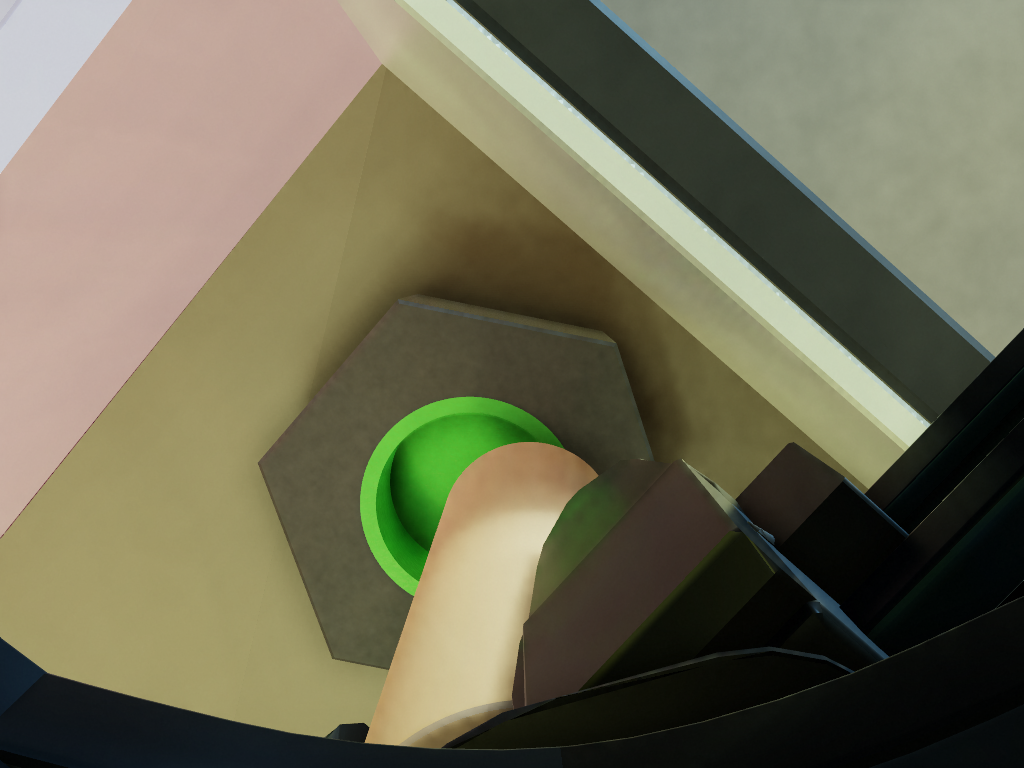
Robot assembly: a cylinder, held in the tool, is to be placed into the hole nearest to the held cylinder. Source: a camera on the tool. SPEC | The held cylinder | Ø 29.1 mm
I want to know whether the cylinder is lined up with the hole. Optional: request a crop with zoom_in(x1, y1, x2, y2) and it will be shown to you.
zoom_in(250, 208, 810, 768)
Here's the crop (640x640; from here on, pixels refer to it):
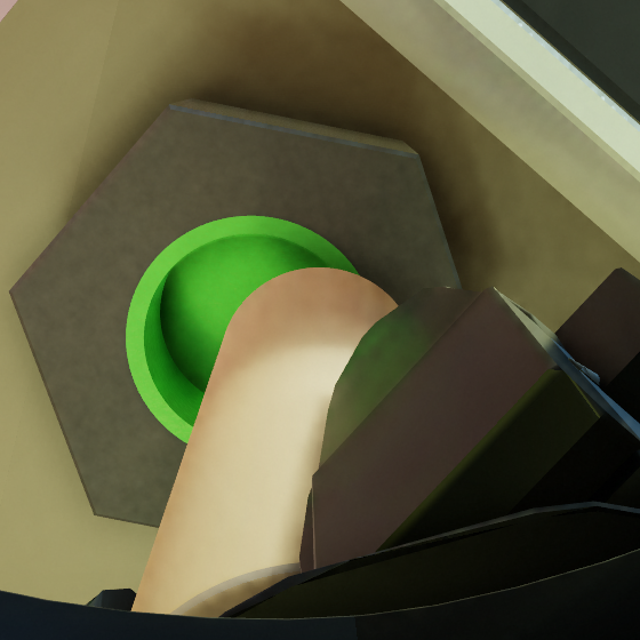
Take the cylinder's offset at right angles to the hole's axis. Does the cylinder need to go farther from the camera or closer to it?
Farther from the camera, by 1.3 mm.
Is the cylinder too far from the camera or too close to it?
Too close to the camera, by 1.3 mm.
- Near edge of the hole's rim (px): [263, 234]
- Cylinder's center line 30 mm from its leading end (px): [320, 437]
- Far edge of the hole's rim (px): [240, 444]
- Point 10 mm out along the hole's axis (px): [247, 358]
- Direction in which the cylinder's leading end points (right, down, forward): [0.01, -0.13, 0.99]
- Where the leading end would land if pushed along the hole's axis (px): [318, 340]
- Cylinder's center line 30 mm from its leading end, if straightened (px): [319, 438]
